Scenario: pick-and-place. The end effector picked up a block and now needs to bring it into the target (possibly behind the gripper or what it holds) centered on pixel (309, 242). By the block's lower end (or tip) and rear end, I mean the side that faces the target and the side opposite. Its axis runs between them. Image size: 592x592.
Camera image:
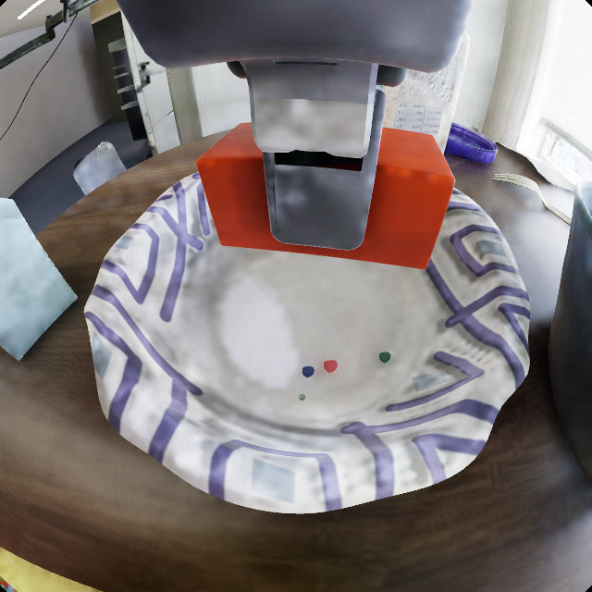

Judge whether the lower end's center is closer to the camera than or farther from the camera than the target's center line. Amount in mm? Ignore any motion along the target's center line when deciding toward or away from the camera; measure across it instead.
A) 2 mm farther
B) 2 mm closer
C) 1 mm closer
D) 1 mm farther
A

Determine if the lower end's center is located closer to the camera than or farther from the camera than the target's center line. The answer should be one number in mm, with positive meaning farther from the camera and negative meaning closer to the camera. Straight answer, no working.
2

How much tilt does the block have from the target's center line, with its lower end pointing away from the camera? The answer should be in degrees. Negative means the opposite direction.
0.4

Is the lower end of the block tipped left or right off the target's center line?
right

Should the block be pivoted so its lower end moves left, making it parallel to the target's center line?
yes

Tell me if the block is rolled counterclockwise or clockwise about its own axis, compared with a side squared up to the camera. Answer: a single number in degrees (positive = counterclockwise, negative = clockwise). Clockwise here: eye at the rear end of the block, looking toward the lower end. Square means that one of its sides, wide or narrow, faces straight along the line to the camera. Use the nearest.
-7.6

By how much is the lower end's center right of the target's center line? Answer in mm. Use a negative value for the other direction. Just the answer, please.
5
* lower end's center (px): [326, 225]
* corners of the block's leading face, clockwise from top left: [251, 195], [417, 211], [426, 271], [220, 247]
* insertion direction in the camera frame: [0.01, 0.63, 0.78]
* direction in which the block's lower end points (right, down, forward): [0.06, 0.62, 0.78]

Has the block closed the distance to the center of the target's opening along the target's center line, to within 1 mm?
no
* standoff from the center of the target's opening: 5 mm
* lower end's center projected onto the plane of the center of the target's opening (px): [325, 238]
